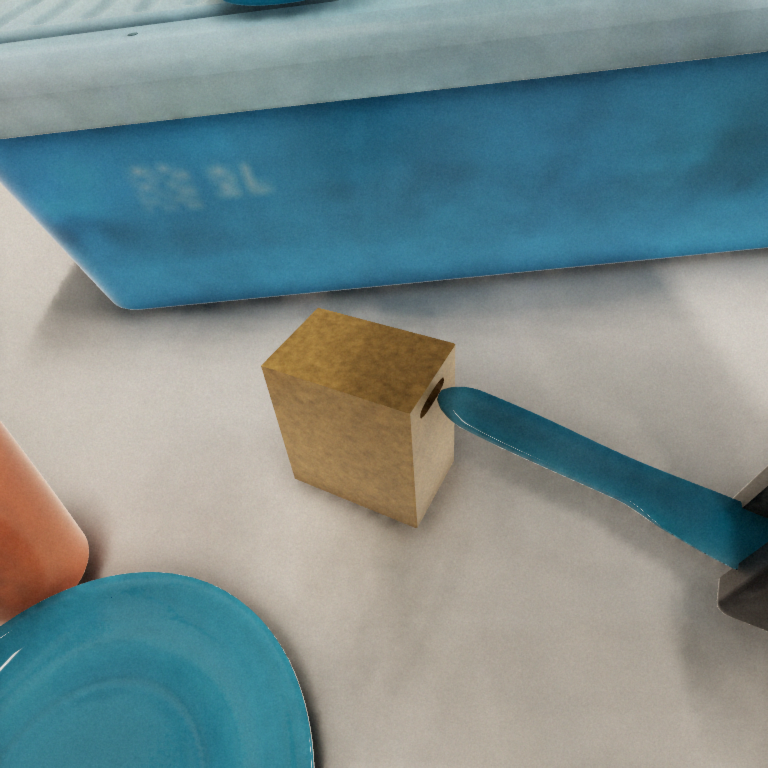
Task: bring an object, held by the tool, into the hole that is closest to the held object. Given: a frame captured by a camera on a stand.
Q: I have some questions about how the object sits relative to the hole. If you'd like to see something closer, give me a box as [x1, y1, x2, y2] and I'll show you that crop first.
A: [340, 260, 630, 550]
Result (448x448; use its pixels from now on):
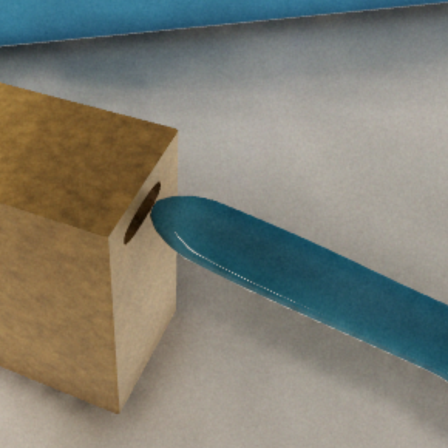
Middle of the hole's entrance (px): (142, 212)
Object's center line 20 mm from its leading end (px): (273, 261)
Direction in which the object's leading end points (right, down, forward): [-0.88, -0.40, 0.24]
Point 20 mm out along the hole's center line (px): (266, 250)
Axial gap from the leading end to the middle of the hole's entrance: 1.1 mm
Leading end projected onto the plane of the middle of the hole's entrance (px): (147, 205)
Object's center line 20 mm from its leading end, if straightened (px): (277, 245)
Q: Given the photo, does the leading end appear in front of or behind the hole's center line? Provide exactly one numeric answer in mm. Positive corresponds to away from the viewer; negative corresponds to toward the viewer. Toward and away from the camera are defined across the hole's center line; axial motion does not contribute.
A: 1.3
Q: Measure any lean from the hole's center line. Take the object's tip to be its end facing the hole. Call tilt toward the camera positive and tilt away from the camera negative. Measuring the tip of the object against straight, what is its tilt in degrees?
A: +8°
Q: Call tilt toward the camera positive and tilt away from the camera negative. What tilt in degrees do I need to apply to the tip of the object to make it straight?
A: -8°
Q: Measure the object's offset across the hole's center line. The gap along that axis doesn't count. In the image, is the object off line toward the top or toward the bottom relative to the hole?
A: Toward the top
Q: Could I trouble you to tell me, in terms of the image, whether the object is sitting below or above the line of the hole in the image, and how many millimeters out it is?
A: Above, 1.2 mm
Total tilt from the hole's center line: 11 degrees
